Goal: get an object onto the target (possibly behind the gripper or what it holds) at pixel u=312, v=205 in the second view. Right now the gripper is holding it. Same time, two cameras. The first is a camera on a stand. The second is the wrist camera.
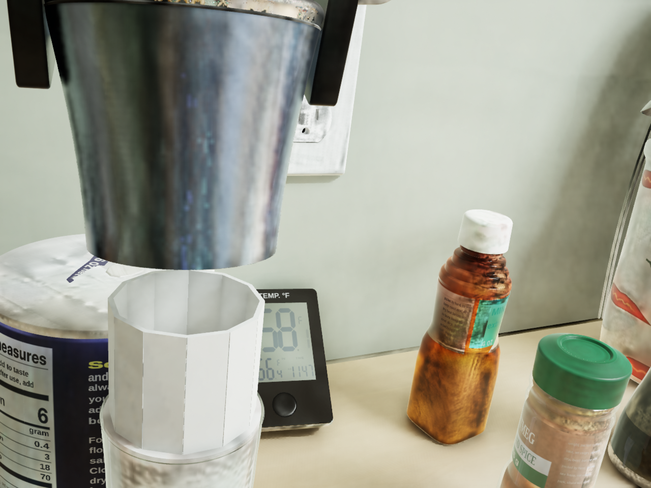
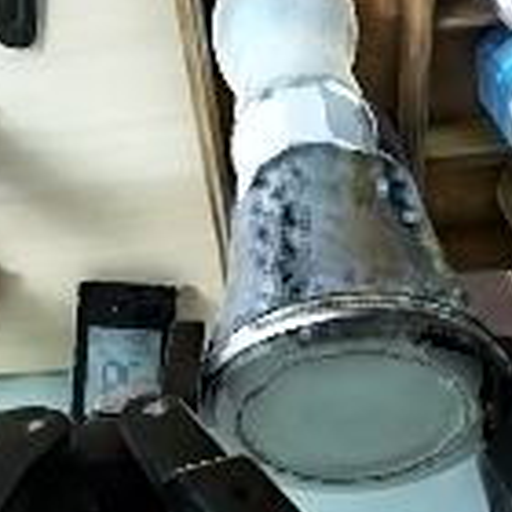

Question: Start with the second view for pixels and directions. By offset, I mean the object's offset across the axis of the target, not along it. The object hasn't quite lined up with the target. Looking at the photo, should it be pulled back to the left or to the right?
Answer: It should be pulled back to the left.

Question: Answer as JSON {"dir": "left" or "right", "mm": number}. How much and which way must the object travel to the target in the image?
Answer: {"dir": "left", "mm": 3.1}

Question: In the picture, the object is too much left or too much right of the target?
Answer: Too much right

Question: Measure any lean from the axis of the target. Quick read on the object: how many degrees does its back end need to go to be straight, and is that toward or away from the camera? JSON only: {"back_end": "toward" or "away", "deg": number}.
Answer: {"back_end": "toward", "deg": 9}

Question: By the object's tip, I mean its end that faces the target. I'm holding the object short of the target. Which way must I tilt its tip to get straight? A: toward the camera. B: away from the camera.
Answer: B

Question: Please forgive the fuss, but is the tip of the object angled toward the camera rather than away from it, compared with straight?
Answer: Yes

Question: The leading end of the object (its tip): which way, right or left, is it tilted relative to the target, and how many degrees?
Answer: Right, 2°

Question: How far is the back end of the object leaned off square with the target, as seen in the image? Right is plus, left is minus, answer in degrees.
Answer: -2°

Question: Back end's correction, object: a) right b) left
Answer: a

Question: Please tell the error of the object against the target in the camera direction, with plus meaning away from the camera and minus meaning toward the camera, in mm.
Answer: -3.7 mm

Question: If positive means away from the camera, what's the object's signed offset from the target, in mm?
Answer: -3.7 mm
